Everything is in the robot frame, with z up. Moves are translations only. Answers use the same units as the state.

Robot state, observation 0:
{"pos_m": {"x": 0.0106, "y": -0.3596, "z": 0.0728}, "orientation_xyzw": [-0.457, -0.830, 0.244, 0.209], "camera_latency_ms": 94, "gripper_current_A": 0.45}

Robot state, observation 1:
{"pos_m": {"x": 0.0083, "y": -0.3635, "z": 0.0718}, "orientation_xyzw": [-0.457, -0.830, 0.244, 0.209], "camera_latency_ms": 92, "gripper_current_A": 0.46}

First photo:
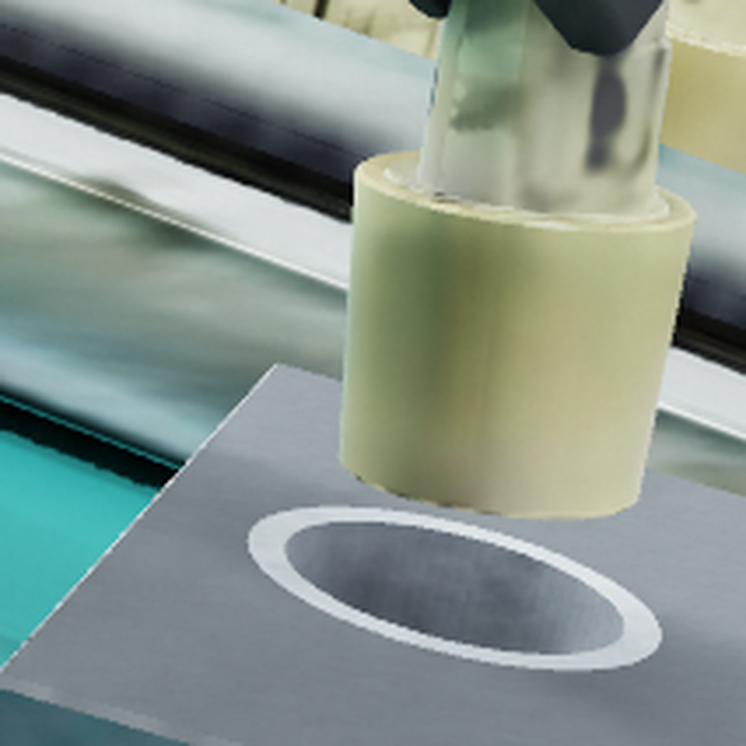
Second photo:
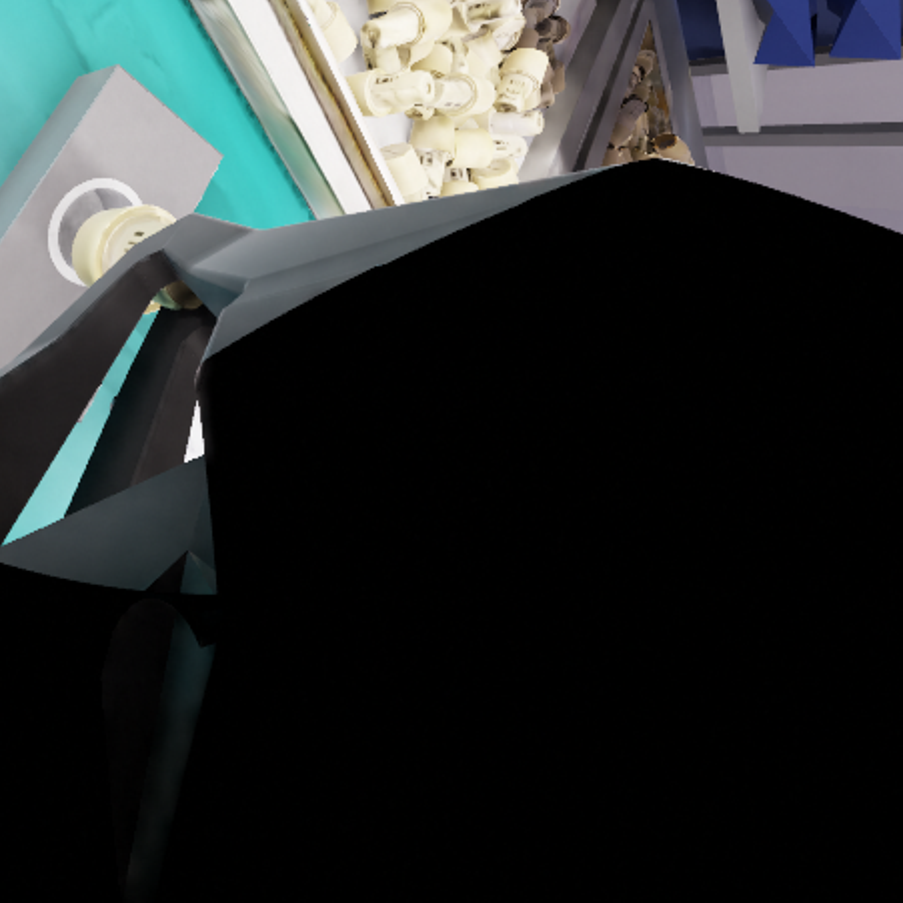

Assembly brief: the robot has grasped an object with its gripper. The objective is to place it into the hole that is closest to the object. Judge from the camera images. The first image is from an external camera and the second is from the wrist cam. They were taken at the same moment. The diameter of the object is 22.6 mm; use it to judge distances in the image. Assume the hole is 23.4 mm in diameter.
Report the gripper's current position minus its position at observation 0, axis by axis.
{"x": -0.0023, "y": -0.0039, "z": -0.0010}

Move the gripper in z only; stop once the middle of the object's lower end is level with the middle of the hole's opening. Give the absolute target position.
{"x": 0.0083, "y": -0.3635, "z": 0.0633}

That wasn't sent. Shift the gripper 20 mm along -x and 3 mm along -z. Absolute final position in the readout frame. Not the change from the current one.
{"x": -0.0117, "y": -0.3635, "z": 0.0688}
